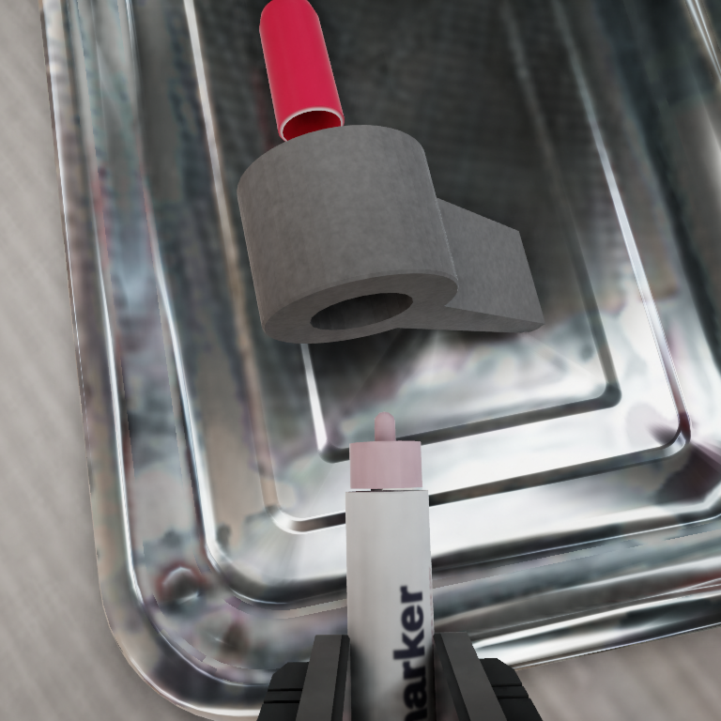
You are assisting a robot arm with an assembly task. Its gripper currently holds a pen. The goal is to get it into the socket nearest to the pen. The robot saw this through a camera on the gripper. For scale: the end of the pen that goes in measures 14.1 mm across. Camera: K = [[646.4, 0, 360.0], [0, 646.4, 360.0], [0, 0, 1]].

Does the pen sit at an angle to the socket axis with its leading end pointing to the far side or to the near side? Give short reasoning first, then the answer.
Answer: If it were straight, the pen would be seen about 83° from end-on
It's seen about 84° from end-on
Its rear end leans 84 - 83 = 1° to the far side, so its leading end points to the near side
So: near side
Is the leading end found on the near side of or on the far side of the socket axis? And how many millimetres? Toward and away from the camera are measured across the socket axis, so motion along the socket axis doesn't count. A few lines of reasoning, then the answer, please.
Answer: Leading end at [384, 411], socket at [361, 312]
Gap along the axis ≈ 17.7 mm
Pushed straight in, it lands at [365, 328]
Its miss has a component of 16.3 px to the far side
Scale that way ≈ 1.36 px/mm
Offset = 16.3 / 1.36 = 12.0 mm
So: 12.0 mm to the far side
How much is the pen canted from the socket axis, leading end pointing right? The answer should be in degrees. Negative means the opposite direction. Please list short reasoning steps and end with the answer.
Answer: Leading end at [384, 411]
50 mm back along its center line: [392, 677]
If it were straight, that would be at [443, 674]
The difference has a component of 50.9 px left
At about 5.37 px/mm, that's 50.9 / 5.37 = 9.5 mm
Its rear end leans asin(9.5 / 50) = 11° that way, so its leading end points right
So: 11
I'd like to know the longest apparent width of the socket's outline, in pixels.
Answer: 104
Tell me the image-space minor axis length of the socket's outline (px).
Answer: 30
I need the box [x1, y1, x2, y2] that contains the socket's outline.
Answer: [310, 292, 412, 330]
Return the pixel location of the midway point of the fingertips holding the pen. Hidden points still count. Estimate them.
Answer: [393, 702]
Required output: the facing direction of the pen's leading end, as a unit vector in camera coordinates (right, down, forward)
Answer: [-0.02, -0.98, 0.18]
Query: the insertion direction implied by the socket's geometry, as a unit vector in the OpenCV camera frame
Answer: [-0.21, -0.95, 0.21]
